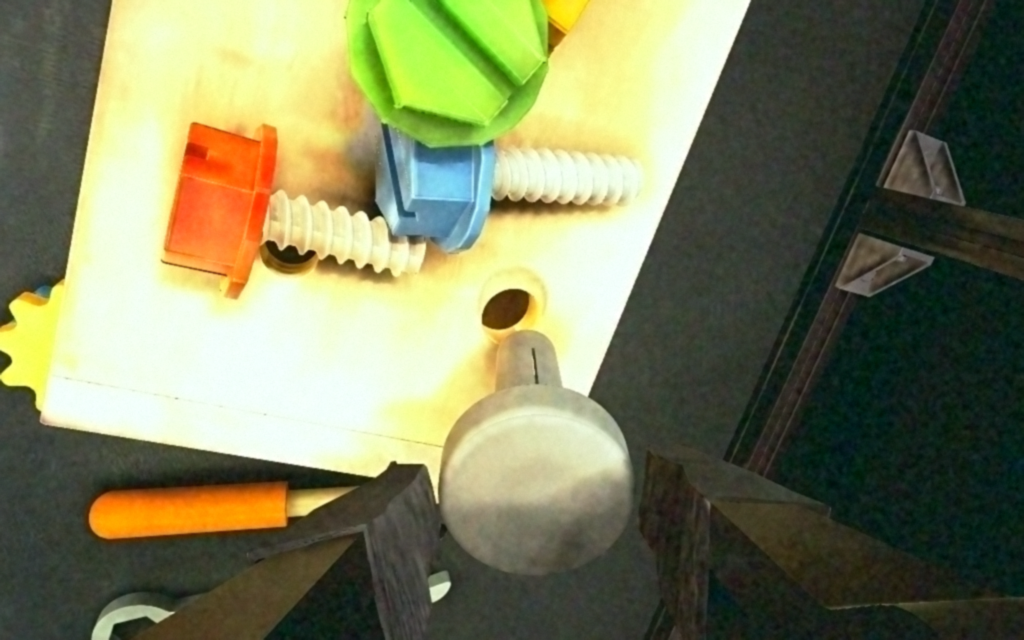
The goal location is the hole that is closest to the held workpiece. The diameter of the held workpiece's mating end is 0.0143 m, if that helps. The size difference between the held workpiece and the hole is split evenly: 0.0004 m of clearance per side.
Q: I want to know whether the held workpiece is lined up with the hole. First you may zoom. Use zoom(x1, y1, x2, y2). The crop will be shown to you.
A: zoom(460, 270, 700, 510)
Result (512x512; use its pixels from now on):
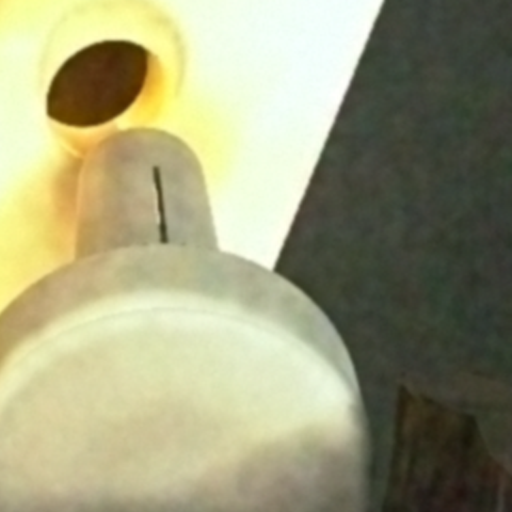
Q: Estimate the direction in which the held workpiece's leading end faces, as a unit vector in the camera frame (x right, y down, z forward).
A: [-0.01, -0.38, 0.93]
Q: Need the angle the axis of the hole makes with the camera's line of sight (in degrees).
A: 25
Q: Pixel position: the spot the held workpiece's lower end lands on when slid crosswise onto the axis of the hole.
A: (137, 142)
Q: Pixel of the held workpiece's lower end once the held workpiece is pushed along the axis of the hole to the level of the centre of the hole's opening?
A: (114, 141)
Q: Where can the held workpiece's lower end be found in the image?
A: (141, 183)
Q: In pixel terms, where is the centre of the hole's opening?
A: (110, 102)
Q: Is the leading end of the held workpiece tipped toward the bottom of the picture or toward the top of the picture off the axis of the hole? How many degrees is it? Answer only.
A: 1° up
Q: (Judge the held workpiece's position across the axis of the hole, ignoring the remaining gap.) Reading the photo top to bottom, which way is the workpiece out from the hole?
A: Toward the bottom
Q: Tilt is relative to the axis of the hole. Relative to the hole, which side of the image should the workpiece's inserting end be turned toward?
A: Left
